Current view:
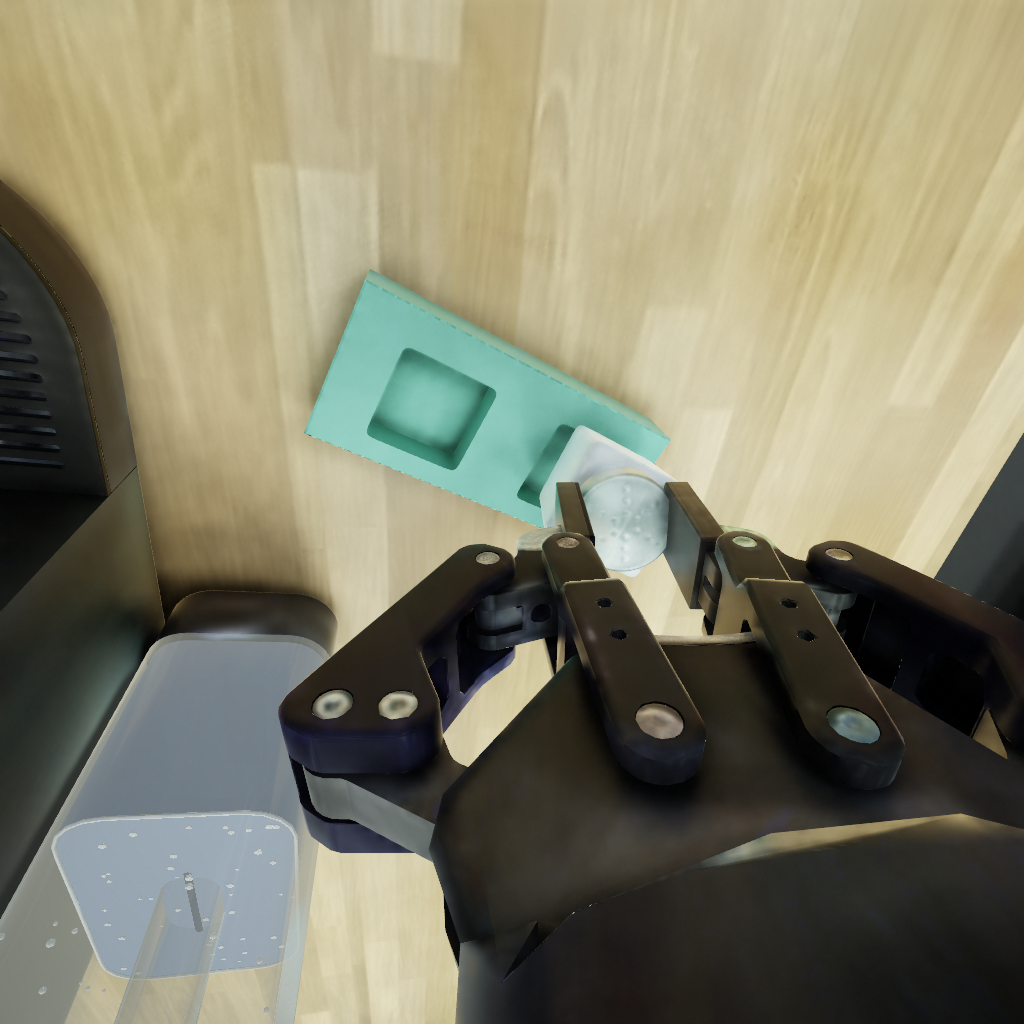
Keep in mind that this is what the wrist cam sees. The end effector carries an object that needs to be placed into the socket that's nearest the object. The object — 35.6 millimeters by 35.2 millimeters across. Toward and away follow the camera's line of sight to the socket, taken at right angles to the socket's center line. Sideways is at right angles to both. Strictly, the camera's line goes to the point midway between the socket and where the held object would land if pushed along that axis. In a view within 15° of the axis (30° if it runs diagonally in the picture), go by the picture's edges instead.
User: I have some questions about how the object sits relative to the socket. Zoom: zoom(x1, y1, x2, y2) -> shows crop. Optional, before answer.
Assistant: zoom(510, 320, 820, 630)
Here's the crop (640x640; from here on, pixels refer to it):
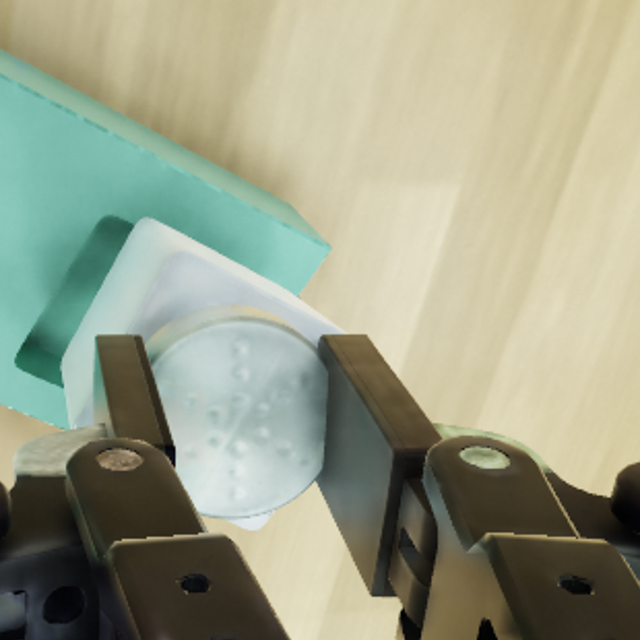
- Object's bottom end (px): (175,331)
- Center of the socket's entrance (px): (133,326)
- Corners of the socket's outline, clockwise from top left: (104,209), (259,286), (159,428), (8,365)
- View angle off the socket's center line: 32°
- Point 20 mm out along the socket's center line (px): (159,374)
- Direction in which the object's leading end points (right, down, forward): [0.01, -0.25, 0.97]
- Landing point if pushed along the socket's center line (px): (161,308)
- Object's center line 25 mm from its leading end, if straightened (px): (214,396)
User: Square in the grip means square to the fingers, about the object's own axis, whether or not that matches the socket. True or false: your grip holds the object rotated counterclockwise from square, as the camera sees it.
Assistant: False
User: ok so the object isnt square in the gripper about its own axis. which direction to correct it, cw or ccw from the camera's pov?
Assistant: ccw
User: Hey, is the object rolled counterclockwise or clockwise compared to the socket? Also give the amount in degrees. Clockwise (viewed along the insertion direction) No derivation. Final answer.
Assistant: 1° counterclockwise
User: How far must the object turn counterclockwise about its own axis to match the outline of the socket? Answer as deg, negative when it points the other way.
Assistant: -1
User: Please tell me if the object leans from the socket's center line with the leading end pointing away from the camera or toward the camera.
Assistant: Away
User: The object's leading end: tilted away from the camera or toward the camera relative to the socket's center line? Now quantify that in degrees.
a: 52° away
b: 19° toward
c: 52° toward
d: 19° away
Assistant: d
